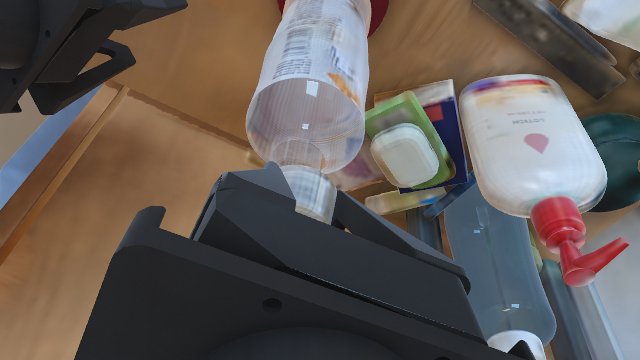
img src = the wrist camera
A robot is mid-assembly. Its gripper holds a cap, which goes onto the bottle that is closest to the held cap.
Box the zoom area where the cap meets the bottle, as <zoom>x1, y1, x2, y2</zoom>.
<zoom>230, 110, 370, 250</zoom>
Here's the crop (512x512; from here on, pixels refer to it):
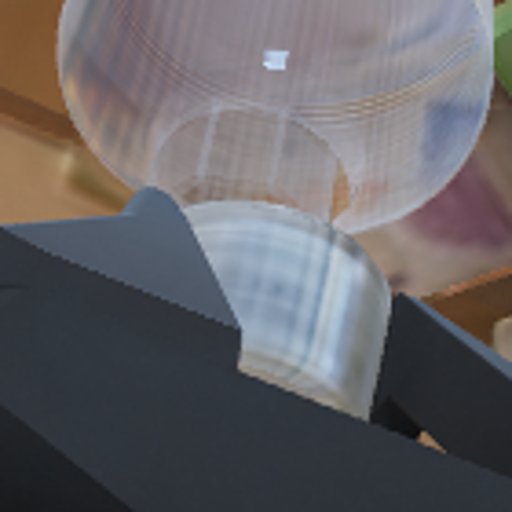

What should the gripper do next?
Swing the cap's tail end 2 degrees right and 13 degrees closer to the camera, pivoting on its leading end. Move the cap 4.4 mm left and 5.9 mm farther from the camera. Then guide it straight on.

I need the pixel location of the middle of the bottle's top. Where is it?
[230, 251]

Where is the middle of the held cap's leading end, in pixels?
[265, 270]

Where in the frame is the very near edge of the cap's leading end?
[279, 200]

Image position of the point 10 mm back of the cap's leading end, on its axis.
[249, 343]

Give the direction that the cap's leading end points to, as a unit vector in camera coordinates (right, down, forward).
[0.16, -0.80, 0.58]

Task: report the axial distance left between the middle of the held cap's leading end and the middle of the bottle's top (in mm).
8.7 mm

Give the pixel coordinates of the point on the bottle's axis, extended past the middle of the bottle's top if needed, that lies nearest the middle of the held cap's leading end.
[220, 300]

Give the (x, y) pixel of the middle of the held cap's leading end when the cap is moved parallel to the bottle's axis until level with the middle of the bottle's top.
[274, 221]

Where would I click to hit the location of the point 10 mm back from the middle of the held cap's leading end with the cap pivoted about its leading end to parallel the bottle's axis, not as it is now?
[255, 331]
